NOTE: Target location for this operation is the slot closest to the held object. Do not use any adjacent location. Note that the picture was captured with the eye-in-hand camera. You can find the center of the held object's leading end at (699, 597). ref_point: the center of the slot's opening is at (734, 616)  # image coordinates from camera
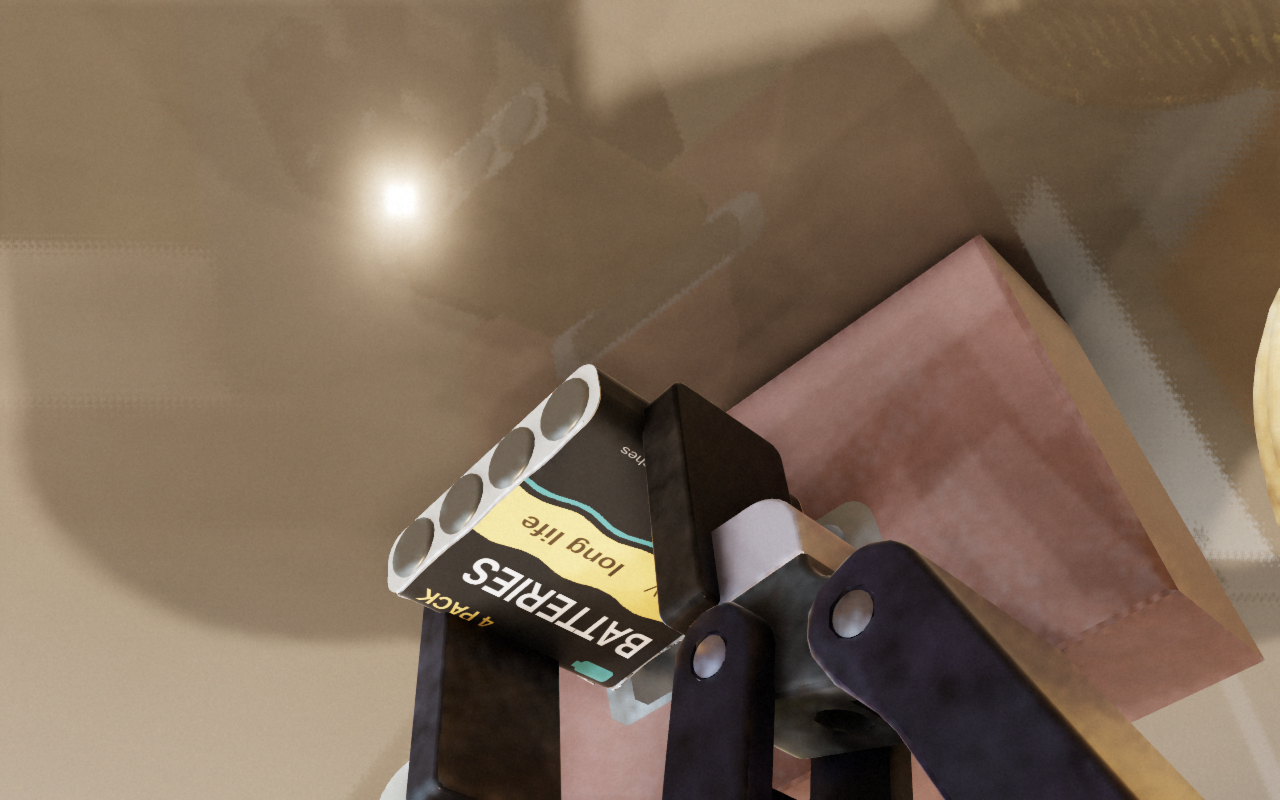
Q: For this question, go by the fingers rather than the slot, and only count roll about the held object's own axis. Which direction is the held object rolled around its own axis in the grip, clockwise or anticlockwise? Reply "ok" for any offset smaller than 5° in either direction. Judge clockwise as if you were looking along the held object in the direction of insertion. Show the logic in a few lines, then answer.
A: Across its leading end, its midline runs from (601, 671) to (807, 514)
Square in the fingers, that would run from (601, 667) to (808, 519)
So it's rolled about 2° anticlockwise
So: ok

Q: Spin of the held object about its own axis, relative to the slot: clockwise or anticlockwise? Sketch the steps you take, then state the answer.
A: Across its leading end, its midline runs from (601, 671) to (807, 514)
Matched to the slot, that would run from (600, 663) to (809, 522)
So it's rolled about 4° anticlockwise
So: Anticlockwise

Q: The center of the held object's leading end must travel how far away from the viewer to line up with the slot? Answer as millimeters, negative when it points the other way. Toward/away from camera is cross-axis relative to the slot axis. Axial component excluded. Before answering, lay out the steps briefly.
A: Leading end at (699, 597), slot at (734, 616)
Gap along the axis ≈ 9.4 mm
Pushed straight in, it lands at (736, 614)
Its miss has a component of 0.9 px toward the viewer
Scale that way ≈ 4.69 px/mm
Offset = 0.9 / 4.69 = 0.2 mm
So: 0.2

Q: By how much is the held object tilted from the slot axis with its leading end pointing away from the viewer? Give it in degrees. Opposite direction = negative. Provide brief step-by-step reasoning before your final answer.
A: If it were straight, the held object would be seen about 44° from end-on
It's seen about 51° from end-on
Its back end leans 51 - 44 = 7° away from the viewer, so its leading end points toward the viewer
So: -7

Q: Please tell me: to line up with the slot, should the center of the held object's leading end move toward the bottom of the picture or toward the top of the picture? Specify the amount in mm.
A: 0.4 mm down
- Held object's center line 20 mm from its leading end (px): (605, 546)
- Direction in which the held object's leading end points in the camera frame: [0.71, 0.46, 0.53]
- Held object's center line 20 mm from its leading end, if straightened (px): (612, 556)
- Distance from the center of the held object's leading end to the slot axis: 0.5 mm
